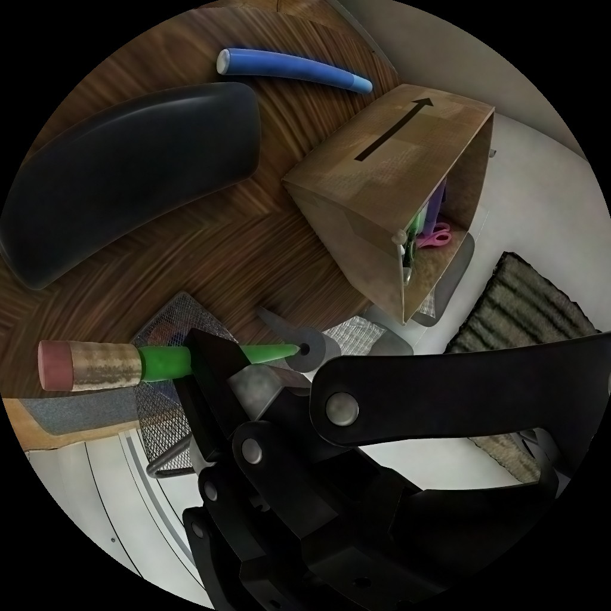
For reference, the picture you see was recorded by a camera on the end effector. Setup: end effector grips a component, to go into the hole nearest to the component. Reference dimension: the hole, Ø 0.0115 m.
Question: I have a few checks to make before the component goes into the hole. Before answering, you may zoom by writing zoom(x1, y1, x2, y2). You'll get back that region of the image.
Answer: zoom(250, 290, 350, 390)
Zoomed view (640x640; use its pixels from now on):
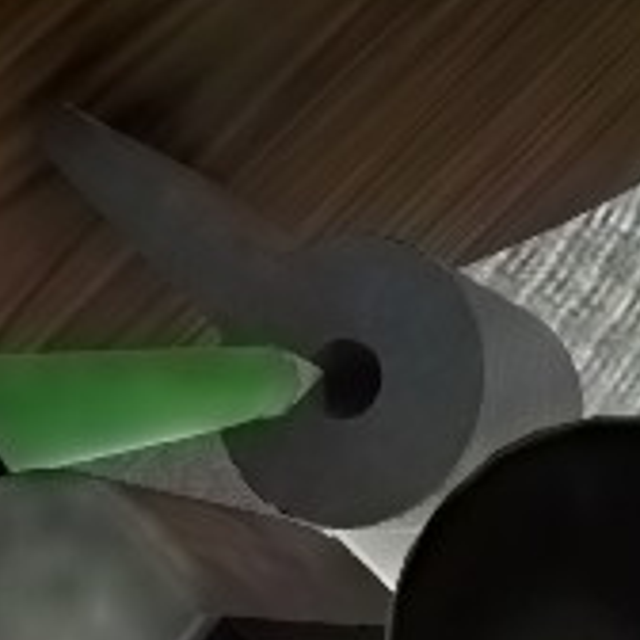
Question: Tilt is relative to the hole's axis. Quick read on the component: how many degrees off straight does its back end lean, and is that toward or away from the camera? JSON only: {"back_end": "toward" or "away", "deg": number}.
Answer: {"back_end": "toward", "deg": 12}
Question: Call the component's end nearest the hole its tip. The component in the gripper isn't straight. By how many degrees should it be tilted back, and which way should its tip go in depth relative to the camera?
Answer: 12°, tip toward the camera
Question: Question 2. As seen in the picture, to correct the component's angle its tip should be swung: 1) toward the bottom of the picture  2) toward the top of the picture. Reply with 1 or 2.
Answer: 1
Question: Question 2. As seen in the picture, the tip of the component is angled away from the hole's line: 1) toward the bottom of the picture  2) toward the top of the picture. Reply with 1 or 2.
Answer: 2
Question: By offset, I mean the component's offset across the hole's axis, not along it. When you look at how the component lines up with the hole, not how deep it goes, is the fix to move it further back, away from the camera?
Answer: No
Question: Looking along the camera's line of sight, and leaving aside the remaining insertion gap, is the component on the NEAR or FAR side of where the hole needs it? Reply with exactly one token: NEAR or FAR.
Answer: FAR
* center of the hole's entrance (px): [343, 378]
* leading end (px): [318, 372]
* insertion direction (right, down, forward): [0.39, 0.30, 0.87]
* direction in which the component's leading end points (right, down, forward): [0.23, 0.15, 0.96]
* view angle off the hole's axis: 25°
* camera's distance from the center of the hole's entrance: 19.5 cm
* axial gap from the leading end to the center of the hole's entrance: 2.6 mm
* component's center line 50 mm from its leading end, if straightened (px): [123, 313]
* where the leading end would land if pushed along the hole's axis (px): [325, 375]
